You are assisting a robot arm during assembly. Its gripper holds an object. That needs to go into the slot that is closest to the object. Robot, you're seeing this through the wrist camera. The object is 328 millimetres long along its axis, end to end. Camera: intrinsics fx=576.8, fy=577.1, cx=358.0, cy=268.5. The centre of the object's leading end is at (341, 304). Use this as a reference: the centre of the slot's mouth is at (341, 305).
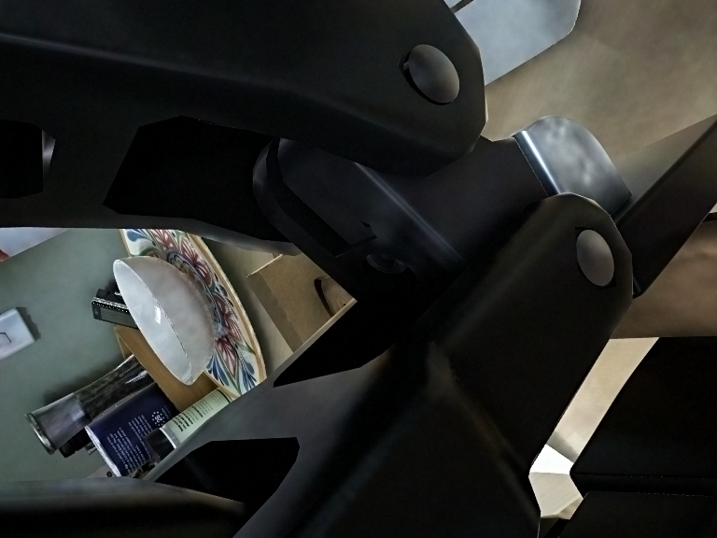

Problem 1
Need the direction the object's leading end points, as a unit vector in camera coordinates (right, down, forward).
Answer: [-0.31, 0.08, 0.95]

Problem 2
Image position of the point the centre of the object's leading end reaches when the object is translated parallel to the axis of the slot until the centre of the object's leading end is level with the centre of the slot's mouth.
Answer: (338, 304)

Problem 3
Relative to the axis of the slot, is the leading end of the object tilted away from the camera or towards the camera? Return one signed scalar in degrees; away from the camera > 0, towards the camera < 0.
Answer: 13

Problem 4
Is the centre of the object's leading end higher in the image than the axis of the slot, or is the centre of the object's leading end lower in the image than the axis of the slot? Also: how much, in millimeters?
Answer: Higher, 1 mm

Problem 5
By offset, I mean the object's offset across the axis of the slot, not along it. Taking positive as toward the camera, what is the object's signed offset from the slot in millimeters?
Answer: +1 mm

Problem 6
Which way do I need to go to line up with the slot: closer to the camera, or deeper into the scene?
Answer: Deeper into the scene.
